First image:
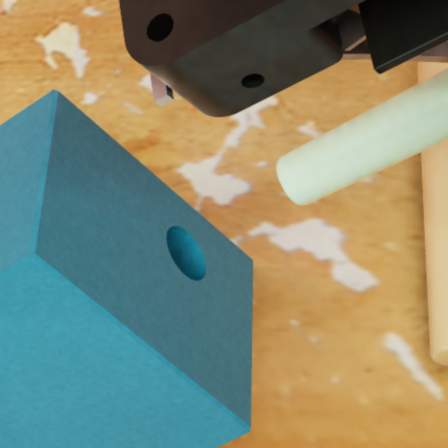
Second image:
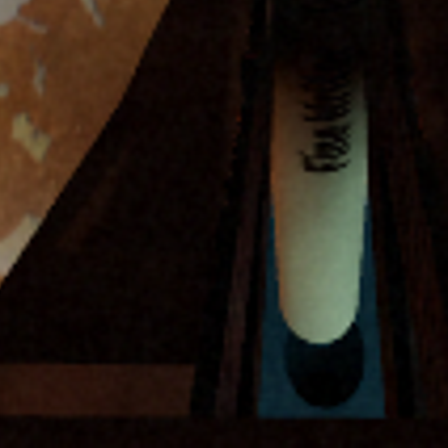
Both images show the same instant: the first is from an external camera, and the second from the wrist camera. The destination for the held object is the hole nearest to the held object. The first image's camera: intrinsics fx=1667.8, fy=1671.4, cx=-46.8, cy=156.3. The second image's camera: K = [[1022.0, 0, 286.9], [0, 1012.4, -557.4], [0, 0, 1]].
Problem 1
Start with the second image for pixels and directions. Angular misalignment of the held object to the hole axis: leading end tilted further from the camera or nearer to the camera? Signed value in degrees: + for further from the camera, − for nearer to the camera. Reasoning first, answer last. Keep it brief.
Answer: Leading end at [318, 299]
50 mm back along its center line: [319, 49]
If it were straight, that would be at [319, 89]
The difference has a component of 41.3 px further from the camera
At about 10.88 px/mm, that's 41.3 / 10.88 = 3.8 mm
Its tail end leans asin(3.8 / 50) = 4° that way, so its leading end points nearer to the camera
So: -4

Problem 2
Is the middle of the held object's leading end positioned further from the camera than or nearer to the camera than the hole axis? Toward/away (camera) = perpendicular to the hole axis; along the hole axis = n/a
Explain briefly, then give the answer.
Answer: The second image: leading end at [318, 299], hole at [324, 354]
The first image: leading end at [288, 183], hole at [186, 253]
Let g be the gap along the axis, d the offset away from the second image's camera, and s the offset to the right in the second image
s ≈ -0.8 mm
In the second image it looks 5.0 mm out along the axis: 0.28 g + 0.96 d + 0.01 s = 5.0
In the first image it looks 21.3 mm out along the axis: 0.87 g + 0.38 d - 0.3 s = 21.3
Solving: g = 25.1 mm, d = -2.1 mm
So: Nearer

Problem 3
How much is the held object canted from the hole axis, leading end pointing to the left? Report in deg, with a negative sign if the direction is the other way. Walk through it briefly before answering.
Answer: Leading end at [318, 299]
50 mm back along its center line: [319, 49]
If it were straight, that would be at [319, 89]
The difference has a component of 0.6 px to the right
At about 10.43 px/mm, that's 0.6 / 10.43 = 0.1 mm
Its tail end leans asin(0.1 / 50) = 0° that way
So: 0

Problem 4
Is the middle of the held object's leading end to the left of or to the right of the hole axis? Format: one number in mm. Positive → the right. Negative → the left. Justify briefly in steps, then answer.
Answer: Leading end at [318, 299], hole at [324, 354]
Gap along the axis ≈ 24.9 mm
Pushed straight in, it lands at [318, 373]
Its miss has a component of 6.1 px to the left
Scale that way ≈ 7.47 px/mm
Offset = 6.1 / 7.47 = 0.8 mm
So: -0.8
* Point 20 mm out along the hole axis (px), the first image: [274, 204]
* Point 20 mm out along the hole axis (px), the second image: [325, 295]
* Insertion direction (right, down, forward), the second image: [0.02, 0.85, 0.53]
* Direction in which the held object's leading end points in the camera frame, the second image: [0.01, 0.89, 0.46]
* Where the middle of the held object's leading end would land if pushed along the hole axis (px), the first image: [178, 245]

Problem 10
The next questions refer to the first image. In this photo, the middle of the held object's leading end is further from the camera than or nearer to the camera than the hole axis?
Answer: Nearer
